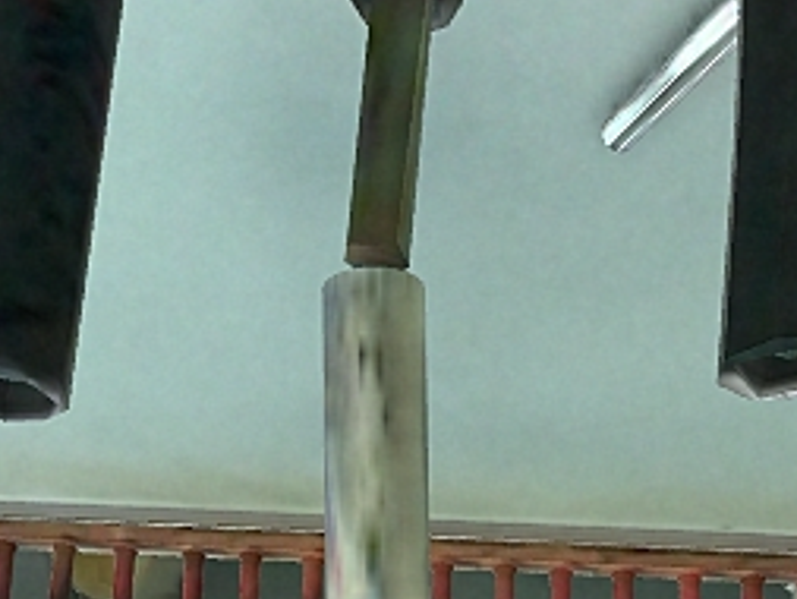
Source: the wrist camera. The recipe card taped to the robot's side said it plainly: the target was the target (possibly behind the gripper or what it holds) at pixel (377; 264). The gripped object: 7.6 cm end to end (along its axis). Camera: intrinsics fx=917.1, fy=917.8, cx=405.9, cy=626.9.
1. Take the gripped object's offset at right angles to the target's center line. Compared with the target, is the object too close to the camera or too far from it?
Too close

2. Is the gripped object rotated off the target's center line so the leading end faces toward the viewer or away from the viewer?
toward

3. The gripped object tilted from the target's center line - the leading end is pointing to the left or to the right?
left

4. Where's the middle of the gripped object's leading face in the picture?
(373, 290)

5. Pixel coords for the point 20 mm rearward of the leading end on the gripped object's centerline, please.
(376, 453)

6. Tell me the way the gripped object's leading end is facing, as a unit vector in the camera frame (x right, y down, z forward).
[-0.02, -1.00, 0.06]

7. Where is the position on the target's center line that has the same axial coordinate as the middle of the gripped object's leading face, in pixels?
(374, 306)

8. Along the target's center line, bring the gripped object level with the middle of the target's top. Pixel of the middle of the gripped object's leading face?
(376, 246)

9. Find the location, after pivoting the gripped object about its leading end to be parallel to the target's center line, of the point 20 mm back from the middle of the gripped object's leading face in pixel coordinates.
(363, 447)
